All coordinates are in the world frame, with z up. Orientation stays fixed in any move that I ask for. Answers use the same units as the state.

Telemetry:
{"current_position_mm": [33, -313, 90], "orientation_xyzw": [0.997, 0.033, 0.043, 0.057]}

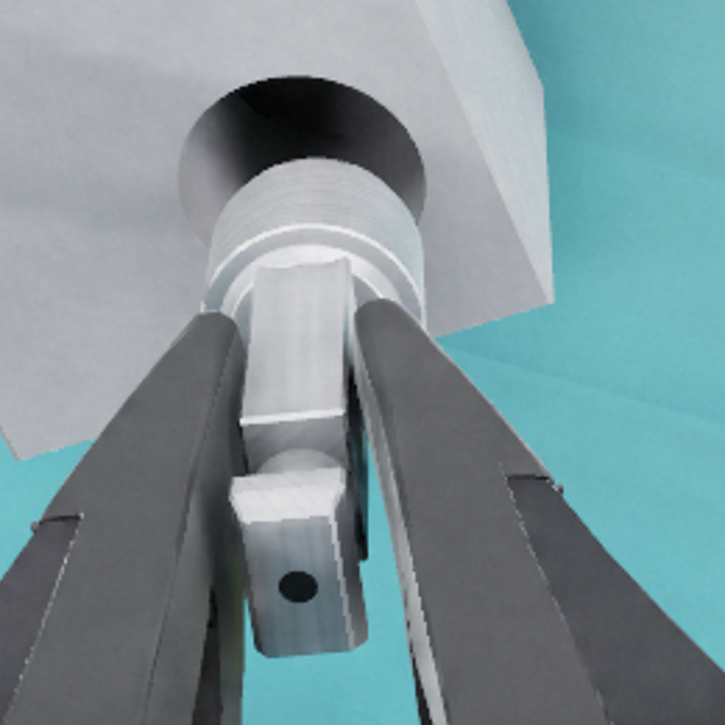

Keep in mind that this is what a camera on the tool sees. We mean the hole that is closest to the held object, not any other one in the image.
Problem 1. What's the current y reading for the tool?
-313 mm
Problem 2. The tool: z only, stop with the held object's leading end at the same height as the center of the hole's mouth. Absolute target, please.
[33, -313, 77]
